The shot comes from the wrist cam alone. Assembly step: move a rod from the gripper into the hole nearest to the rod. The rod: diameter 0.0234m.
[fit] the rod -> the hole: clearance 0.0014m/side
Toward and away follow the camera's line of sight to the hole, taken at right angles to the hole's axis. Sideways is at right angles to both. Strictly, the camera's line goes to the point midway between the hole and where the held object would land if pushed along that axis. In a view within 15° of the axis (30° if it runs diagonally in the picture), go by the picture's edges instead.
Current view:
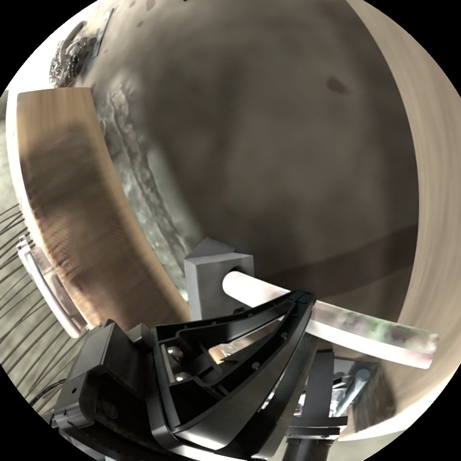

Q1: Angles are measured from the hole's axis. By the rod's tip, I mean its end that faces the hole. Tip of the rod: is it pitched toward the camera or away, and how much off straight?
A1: Away, 5°
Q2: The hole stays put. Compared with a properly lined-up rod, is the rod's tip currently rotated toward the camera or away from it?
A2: The tip is rotated 5° away from the camera.
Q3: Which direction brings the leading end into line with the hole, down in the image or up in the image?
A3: Up
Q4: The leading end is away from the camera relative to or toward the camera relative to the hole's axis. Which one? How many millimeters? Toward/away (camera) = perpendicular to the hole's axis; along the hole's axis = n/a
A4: 4.6 mm toward
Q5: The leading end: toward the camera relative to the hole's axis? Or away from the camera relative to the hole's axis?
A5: Toward
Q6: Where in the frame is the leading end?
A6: (233, 283)
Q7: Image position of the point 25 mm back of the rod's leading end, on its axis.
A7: (247, 289)
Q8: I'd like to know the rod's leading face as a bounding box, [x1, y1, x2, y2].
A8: [222, 271, 245, 295]
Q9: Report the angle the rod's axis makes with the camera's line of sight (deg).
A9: 28
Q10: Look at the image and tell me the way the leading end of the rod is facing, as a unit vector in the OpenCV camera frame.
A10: [-0.41, 0.06, 0.91]
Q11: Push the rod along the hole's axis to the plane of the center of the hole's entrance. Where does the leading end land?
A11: (232, 282)
